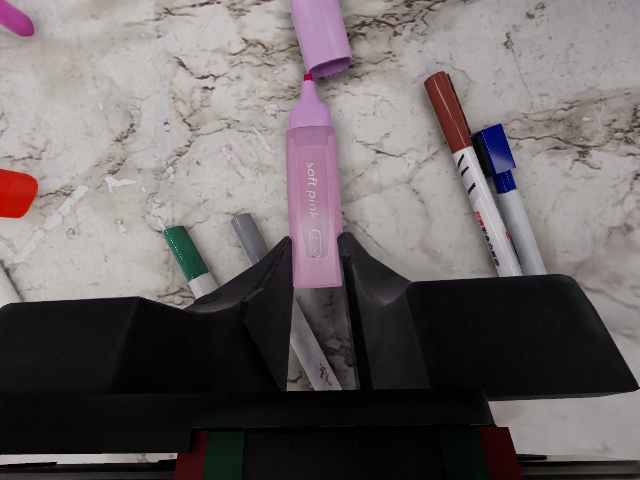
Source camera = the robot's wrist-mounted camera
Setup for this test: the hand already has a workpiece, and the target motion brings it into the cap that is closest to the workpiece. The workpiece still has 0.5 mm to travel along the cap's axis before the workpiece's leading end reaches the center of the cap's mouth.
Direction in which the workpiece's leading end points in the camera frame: [-0.05, -1.00, 0.08]
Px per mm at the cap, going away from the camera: 0.9
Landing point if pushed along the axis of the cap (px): [307, 72]
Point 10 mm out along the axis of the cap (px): [335, 87]
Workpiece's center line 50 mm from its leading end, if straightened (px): [333, 168]
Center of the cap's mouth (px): [330, 67]
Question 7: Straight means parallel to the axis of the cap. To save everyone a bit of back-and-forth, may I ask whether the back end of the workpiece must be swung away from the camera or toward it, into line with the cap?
Away
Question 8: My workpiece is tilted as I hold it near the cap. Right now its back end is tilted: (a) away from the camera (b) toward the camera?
b
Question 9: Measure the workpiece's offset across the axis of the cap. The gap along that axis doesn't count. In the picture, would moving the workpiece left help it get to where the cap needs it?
No
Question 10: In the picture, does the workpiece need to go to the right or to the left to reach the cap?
It needs to go to the right.
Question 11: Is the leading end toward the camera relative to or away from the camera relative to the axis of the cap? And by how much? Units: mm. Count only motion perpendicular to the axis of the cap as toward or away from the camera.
Toward, 3 mm
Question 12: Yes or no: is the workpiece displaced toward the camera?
Yes
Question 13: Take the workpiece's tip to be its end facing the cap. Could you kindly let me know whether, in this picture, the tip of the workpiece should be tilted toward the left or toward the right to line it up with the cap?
The tip should be tilted toward the left.
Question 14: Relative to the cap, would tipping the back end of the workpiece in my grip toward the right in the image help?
Yes
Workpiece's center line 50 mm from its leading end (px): [312, 169]
